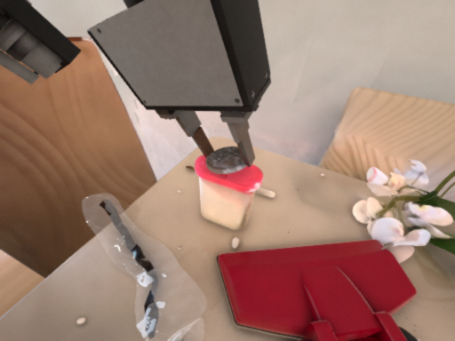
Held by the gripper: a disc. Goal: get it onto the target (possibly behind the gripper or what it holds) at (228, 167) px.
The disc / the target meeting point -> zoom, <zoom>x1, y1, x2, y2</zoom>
<zoom>170, 100, 290, 220</zoom>
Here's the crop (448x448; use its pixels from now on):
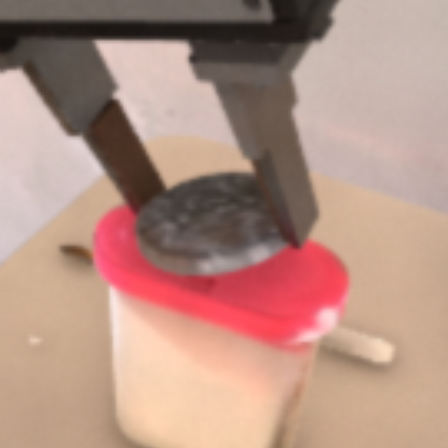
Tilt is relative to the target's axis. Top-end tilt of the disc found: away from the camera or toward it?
The top end is tilted 8° away from the camera.
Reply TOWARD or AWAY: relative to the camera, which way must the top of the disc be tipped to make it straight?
TOWARD
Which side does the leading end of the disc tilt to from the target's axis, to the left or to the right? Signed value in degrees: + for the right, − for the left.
12
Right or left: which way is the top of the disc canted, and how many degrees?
Left, 12 degrees
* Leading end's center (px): (222, 228)
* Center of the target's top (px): (219, 250)
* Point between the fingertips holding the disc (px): (221, 213)
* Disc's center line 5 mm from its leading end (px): (220, 216)
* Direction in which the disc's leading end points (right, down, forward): [0.15, 0.84, 0.52]
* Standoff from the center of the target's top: 10.9 mm
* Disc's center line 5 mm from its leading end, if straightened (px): (223, 217)
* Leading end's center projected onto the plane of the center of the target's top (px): (220, 250)
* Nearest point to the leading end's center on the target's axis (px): (221, 228)
